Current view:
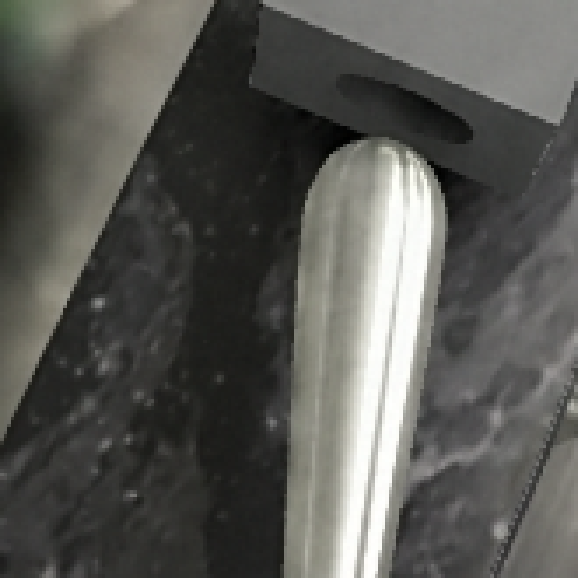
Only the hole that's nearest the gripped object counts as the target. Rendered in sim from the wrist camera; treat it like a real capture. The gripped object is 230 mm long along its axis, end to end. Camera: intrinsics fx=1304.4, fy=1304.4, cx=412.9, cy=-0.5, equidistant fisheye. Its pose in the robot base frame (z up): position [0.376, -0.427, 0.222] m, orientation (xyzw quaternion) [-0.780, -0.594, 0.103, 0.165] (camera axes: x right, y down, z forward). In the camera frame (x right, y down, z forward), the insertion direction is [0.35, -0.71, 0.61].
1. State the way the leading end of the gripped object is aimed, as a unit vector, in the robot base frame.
[-0.92, 0.36, -0.15]
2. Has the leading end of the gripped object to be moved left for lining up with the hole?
No
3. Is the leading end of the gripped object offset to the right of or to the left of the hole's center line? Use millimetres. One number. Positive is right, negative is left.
-1
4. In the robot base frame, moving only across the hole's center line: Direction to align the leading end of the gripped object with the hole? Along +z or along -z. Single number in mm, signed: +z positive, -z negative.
-2
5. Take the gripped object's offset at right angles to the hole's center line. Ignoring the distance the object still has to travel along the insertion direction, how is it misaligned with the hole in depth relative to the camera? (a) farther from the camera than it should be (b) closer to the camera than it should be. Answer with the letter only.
b
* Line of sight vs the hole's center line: 57°
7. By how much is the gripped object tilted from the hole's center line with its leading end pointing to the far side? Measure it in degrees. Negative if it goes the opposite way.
-5
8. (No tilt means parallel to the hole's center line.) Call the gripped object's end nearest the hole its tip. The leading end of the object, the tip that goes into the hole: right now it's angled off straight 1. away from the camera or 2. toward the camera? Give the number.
2
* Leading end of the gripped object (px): (384, 138)
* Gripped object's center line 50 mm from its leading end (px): (347, 478)
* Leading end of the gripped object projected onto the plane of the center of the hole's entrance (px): (402, 99)
